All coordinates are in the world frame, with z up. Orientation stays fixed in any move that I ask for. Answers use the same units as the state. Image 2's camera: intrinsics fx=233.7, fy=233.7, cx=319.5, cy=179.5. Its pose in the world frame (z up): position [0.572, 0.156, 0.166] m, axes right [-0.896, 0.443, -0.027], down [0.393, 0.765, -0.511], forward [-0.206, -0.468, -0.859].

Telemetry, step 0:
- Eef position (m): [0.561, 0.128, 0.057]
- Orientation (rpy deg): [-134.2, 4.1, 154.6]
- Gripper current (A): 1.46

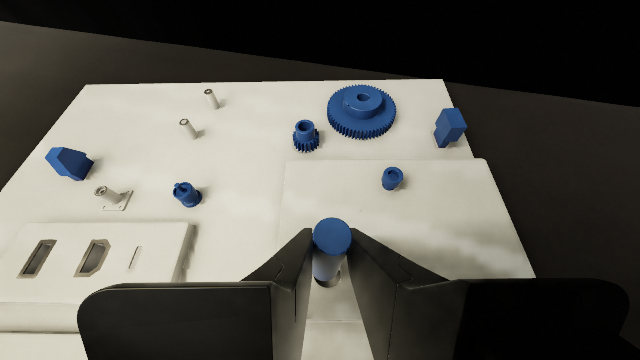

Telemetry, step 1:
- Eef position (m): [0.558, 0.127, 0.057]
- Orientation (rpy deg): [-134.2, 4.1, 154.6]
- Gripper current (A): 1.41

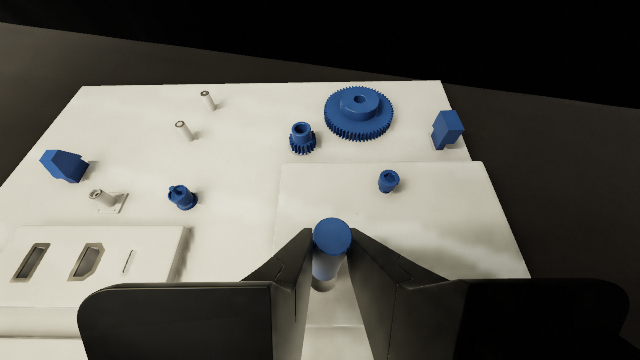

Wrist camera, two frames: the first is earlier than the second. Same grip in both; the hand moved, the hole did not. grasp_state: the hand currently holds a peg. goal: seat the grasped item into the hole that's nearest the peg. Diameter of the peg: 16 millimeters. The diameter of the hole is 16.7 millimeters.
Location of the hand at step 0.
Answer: [0.561, 0.128, 0.057]
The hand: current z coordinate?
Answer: 0.057
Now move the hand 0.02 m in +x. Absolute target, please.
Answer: [0.578, 0.127, 0.057]
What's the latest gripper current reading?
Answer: 1.41 A
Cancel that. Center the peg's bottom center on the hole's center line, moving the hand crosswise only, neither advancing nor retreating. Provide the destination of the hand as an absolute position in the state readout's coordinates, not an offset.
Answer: [0.561, 0.130, 0.057]
